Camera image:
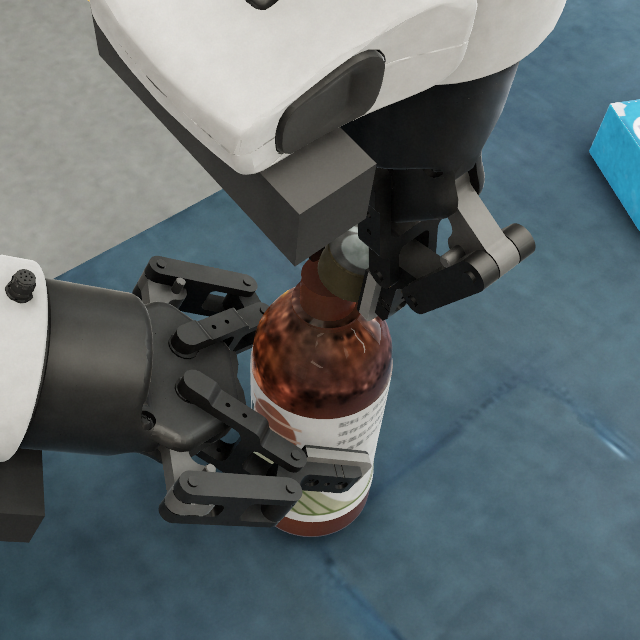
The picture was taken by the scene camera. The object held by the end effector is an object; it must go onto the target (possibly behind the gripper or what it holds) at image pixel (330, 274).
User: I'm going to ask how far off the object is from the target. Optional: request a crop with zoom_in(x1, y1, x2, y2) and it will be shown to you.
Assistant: zoom_in(270, 160, 440, 330)
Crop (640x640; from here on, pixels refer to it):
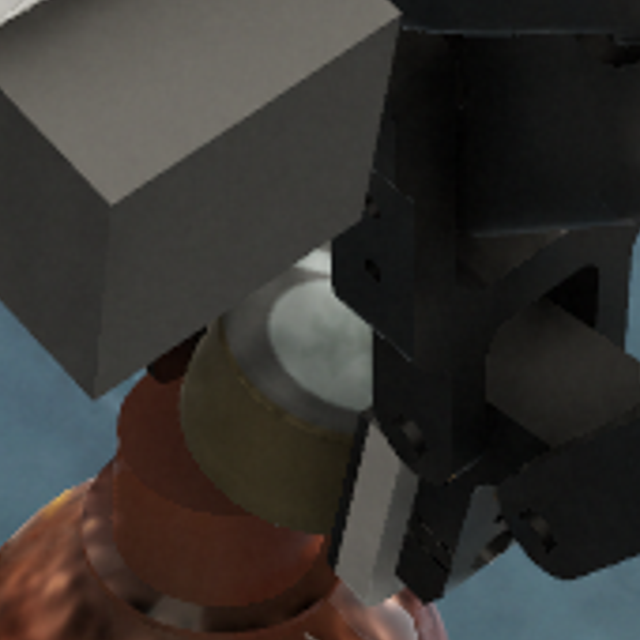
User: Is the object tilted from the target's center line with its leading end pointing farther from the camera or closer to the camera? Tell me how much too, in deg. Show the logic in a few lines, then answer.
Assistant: Leading end at (311, 426)
10 mm back along its center line: (332, 372)
If it were straight, that would be at (317, 366)
The difference has a component of 3.0 px closer to the camera
At about 6.65 px/mm, that's 3.0 / 6.65 = 0.5 mm
Its rear end leans asin(0.5 / 10) = 3° that way, so its leading end points farther from the camera
Answer: Farther, 3 degrees
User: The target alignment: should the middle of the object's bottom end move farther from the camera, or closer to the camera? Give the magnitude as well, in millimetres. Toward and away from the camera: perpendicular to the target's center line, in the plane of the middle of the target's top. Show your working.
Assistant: Leading end at (311, 426), target at (226, 431)
Gap along the axis ≈ 4.2 mm
Pushed straight on, it lands at (308, 450)
Its miss has a component of 10.2 px closer to the camera
Scale that way ≈ 6.59 px/mm
Offset = 10.2 / 6.59 = 1.5 mm
Answer: Farther, 1.5 mm
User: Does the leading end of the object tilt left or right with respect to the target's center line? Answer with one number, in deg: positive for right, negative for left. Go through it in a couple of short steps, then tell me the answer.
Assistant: Leading end at (311, 426)
10 mm back along its center line: (332, 372)
If it were straight, that would be at (317, 366)
The difference has a component of 14.9 px right
At about 8.98 px/mm, that's 14.9 / 8.98 = 1.7 mm
Its rear end leans asin(1.7 / 10) = 10° that way, so its leading end points left
Answer: -10
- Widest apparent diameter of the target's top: 218 px
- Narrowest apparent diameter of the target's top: 162 px
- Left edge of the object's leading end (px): (178, 398)
